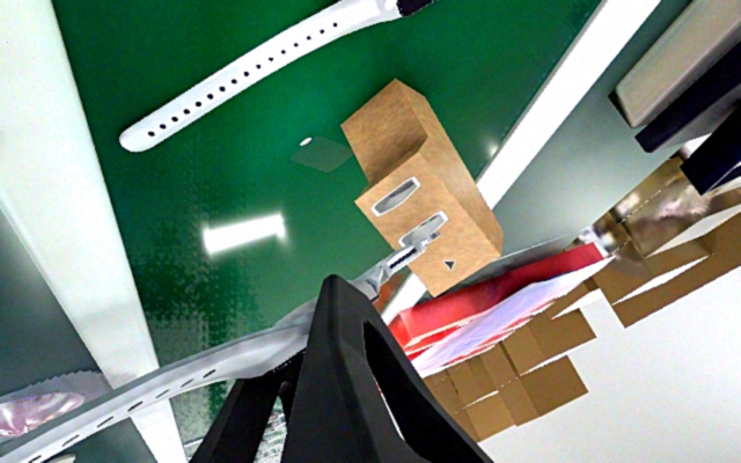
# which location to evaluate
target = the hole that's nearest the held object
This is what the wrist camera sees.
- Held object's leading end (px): (423, 245)
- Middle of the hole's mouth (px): (423, 231)
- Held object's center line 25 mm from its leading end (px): (409, 253)
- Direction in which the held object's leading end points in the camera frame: [0.32, -0.12, 0.94]
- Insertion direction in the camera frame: [0.24, -0.36, 0.90]
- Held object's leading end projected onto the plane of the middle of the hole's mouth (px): (426, 237)

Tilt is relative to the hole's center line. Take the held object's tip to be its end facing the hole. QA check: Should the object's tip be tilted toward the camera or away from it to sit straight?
The tip should be tilted 12° toward the camera.

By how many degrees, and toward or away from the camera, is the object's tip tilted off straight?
12 degrees, away from the camera.

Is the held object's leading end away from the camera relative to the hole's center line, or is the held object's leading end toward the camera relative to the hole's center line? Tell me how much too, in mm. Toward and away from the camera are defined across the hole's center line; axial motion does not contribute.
2.2 mm away

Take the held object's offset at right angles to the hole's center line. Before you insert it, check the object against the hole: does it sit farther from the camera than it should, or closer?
Farther

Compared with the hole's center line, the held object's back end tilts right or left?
Left

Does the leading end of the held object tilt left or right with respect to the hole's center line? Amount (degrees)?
10 degrees right
